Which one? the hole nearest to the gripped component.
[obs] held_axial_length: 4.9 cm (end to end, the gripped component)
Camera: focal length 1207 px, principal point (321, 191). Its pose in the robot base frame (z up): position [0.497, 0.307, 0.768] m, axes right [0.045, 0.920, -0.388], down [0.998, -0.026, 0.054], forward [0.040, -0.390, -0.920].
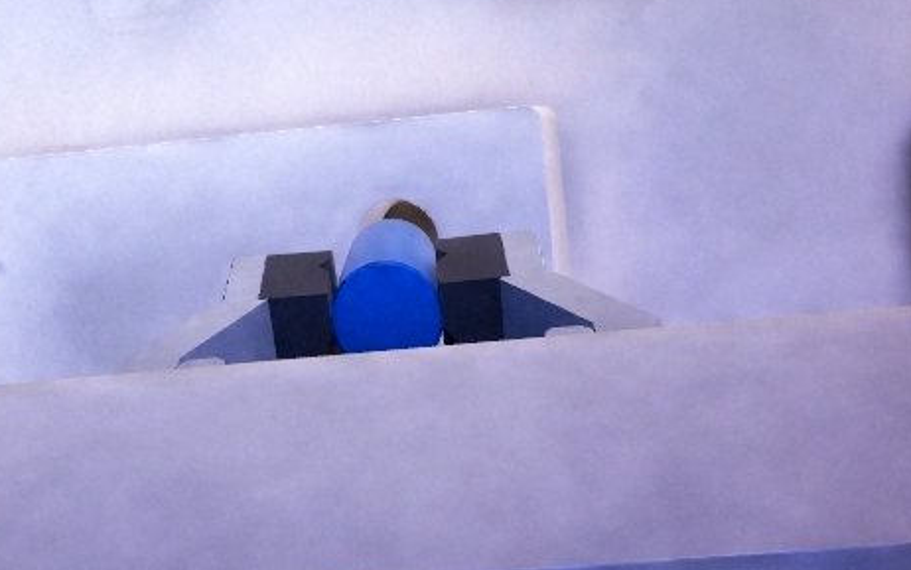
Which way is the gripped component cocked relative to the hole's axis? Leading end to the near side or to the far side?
Far side
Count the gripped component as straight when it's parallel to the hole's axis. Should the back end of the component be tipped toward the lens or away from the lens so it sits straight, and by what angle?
Away from the lens, 17°
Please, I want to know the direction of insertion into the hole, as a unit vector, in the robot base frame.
[0.00, 0.00, -1.00]
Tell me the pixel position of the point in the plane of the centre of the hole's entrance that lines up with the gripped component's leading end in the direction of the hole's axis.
(434, 248)
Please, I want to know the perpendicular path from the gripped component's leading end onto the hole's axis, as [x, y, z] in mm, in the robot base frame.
[-1.2, -7.8, 0.0]
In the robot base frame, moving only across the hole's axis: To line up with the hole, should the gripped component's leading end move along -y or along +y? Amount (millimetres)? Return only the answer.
7.8 mm -y
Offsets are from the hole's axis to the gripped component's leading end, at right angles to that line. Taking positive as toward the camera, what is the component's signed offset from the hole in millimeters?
+7.2 mm
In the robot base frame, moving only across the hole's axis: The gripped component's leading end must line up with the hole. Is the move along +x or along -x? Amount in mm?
1.2 mm -x
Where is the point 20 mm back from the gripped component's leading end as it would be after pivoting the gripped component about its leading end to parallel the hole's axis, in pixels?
(350, 275)
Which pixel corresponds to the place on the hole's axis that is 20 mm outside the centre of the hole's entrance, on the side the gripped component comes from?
(360, 253)
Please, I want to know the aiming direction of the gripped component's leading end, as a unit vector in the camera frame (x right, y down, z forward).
[0.07, -0.10, 0.99]
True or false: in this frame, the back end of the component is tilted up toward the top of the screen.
False
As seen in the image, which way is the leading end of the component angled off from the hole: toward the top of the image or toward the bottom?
top
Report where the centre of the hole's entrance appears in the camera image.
(396, 243)
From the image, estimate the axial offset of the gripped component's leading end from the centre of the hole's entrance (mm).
24.6
